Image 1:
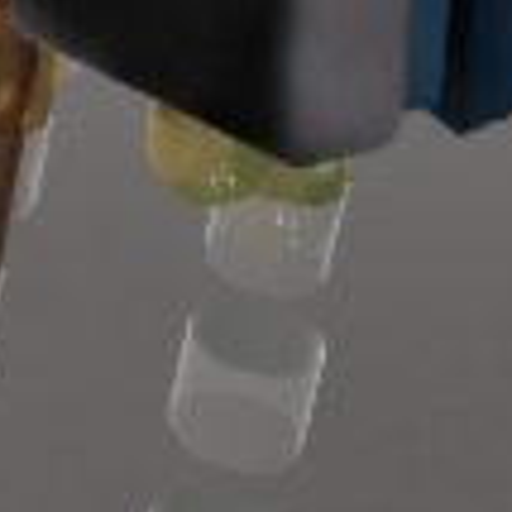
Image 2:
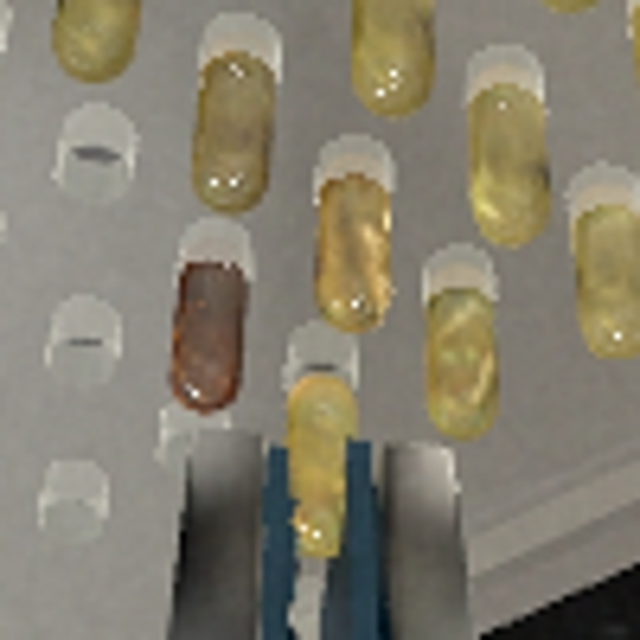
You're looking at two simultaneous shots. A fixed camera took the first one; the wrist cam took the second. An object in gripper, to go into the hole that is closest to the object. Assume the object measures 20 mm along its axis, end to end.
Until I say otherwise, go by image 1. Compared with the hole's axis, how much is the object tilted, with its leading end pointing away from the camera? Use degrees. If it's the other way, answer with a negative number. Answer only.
0
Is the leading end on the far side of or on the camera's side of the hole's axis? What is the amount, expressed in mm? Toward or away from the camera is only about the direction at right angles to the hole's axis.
far side, 3.2 mm
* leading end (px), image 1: (200, 196)
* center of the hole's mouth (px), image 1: (257, 335)
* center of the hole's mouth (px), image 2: (321, 387)
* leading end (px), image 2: (321, 383)
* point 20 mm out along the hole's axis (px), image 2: (316, 553)
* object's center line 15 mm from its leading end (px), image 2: (318, 509)
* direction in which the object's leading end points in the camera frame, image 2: [0.00, -0.72, 0.70]
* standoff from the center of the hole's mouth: 4.7 mm
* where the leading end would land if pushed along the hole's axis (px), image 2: (322, 346)
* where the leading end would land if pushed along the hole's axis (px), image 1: (182, 279)
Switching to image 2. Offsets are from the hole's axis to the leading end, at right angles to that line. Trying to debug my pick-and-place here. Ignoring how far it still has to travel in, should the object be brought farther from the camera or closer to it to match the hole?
Farther
